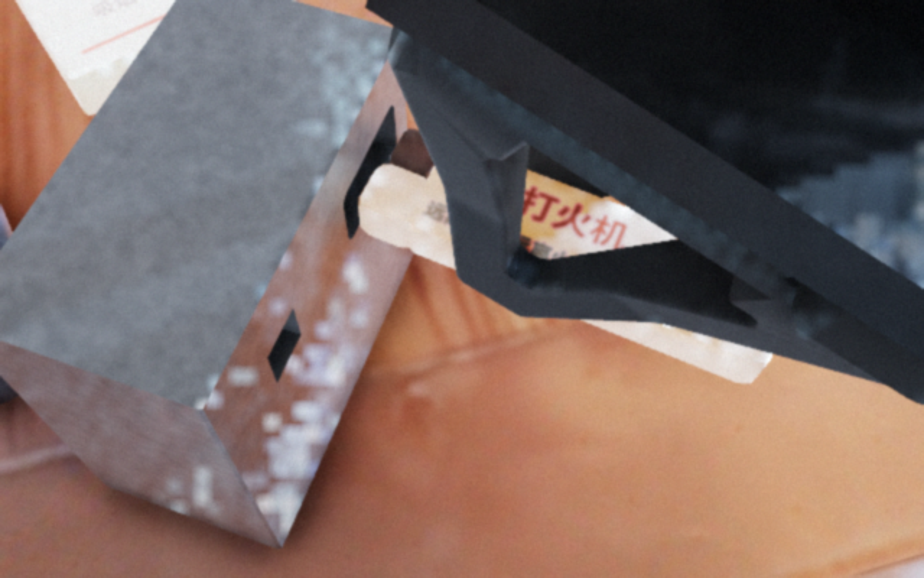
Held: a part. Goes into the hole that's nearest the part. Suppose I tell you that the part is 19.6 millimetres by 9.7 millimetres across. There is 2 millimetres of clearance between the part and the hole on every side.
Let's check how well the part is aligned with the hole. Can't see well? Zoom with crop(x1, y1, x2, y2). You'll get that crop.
crop(210, 0, 680, 470)
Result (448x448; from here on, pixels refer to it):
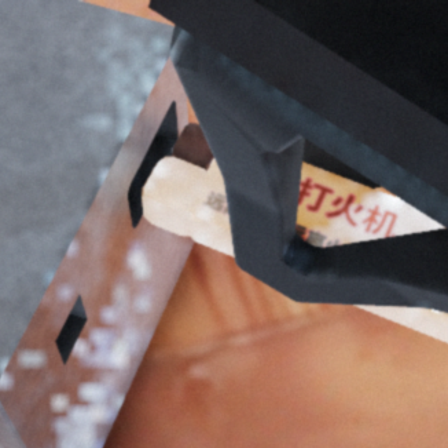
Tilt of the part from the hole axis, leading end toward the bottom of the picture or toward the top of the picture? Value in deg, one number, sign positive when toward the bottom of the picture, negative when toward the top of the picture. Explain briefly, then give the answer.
Leading end at [160, 167]
30 mm back along its center line: [310, 226]
If it were straight, that would be at [315, 213]
The difference has a component of 13.6 px toward the bottom of the picture
At about 5.58 px/mm, that's 13.6 / 5.58 = 2.4 mm
Its tail end leans asin(2.4 / 30) = 5° that way, so its leading end points toward the top of the picture
Answer: -5
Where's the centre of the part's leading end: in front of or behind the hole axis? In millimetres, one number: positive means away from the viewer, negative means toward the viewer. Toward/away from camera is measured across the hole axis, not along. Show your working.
Leading end at [160, 167], hole at [154, 164]
Gap along the axis ≈ 3.0 mm
Pushed straight in, it lands at [145, 163]
Its miss has a component of 8.7 px toward the viewer
Scale that way ≈ 1.52 px/mm
Offset = 8.7 / 1.52 = 5.7 mm
Answer: -5.7
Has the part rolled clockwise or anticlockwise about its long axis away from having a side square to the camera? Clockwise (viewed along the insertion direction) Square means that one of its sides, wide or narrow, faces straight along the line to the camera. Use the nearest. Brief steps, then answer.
Across its leading end, its midline runs from [138, 206] to [182, 130]
Square to the camera, that would run from [142, 215] to [178, 120]
So it's rolled about 31° clockwise
Answer: clockwise
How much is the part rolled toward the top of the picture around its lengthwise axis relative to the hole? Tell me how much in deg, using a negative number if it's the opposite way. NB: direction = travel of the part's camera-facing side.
-1
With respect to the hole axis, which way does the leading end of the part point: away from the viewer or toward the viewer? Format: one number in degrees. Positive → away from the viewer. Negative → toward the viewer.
-1
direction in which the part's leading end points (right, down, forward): [-0.92, -0.37, 0.14]
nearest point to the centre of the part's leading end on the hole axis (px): [168, 168]
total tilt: 5°
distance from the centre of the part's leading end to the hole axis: 5.7 mm
